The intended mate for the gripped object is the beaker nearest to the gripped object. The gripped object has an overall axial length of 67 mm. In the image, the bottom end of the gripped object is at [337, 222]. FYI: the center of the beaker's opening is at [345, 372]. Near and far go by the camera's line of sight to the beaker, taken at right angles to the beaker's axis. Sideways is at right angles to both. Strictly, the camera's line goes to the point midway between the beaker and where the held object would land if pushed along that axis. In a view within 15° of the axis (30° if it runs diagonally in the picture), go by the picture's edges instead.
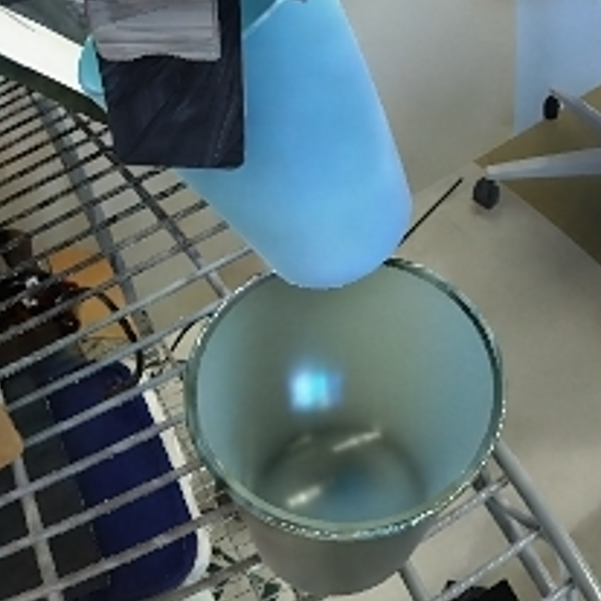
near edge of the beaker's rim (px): [335, 529]
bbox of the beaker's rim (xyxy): [188, 254, 499, 529]
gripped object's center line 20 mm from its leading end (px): [304, 164]
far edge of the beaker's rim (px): [342, 253]
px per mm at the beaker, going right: 4.4
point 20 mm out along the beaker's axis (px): [345, 310]
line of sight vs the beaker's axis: 36°
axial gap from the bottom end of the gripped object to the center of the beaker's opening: 10.6 mm
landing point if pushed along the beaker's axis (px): [339, 254]
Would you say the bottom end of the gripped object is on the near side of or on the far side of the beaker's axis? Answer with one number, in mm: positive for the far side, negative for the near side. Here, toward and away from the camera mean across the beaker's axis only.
35.7
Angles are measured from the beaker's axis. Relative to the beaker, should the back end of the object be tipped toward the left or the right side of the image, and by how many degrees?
Toward the right side, 18 degrees
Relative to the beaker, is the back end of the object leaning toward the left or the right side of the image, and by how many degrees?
Toward the left side, 18 degrees
